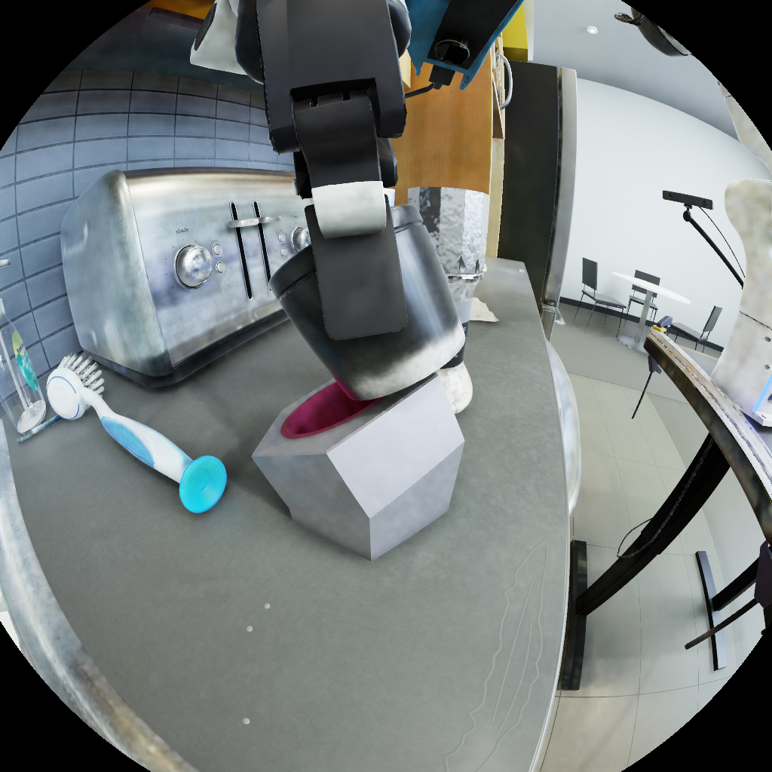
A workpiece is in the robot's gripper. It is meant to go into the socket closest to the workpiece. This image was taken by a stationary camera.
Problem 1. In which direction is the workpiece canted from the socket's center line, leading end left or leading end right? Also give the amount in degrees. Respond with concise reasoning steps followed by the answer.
Leading end at (405, 364)
10 mm back along its center line: (393, 341)
If it were straight, that would be at (394, 340)
The difference has a component of 1.3 px left
At about 2.65 px/mm, that's 1.3 / 2.65 = 0.5 mm
Its tail end leans asin(0.5 / 10) = 3° that way, so its leading end points right
Answer: Right, 3 deg

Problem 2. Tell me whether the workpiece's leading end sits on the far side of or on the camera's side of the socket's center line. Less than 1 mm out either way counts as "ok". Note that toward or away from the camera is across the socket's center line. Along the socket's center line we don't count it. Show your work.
Leading end at (405, 364), socket at (341, 396)
Gap along the axis ≈ 6.1 mm
Pushed straight in, it lands at (411, 377)
Its miss has a component of 14.8 px towards the camera
Scale that way ≈ 0.71 px/mm
Offset = 14.8 / 0.71 = 20.8 mm
Answer: Camera's side

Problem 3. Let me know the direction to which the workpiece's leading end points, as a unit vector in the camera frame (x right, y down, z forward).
[0.46, 0.83, 0.30]

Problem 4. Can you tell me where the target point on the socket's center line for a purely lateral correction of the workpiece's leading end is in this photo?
(335, 384)
